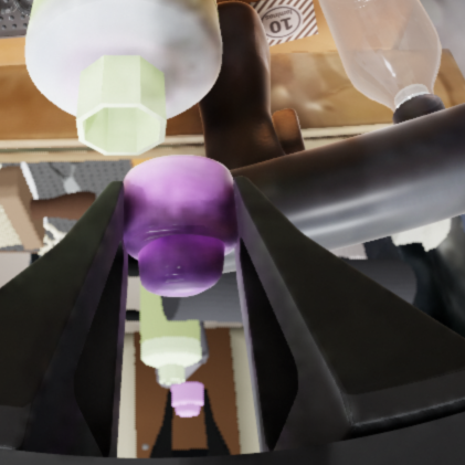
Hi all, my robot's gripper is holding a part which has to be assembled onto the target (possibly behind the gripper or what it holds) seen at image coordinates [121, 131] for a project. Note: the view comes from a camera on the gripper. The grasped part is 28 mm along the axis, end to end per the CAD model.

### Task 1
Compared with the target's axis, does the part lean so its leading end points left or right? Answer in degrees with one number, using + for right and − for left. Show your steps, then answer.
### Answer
Leading end at (177, 181)
20 mm back along its center line: (181, 256)
If it were straight, that would be at (182, 256)
The difference has a component of 0.2 px left
At about 4.35 px/mm, that's 0.2 / 4.35 = 0.0 mm
Its rear end leans asin(0.0 / 20) = 0° that way
Answer: 0

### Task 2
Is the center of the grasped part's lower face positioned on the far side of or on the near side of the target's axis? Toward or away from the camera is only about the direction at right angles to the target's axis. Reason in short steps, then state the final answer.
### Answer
Leading end at (177, 181), target at (121, 131)
Gap along the axis ≈ 6.4 mm
Pushed straight on, it lands at (176, 160)
Its miss has a component of 29.8 px to the far side
Scale that way ≈ 2.28 px/mm
Offset = 29.8 / 2.28 = 13.1 mm
Answer: far side
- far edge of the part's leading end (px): (176, 206)
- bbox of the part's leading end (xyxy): [122, 152, 232, 206]
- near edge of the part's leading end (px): (179, 152)
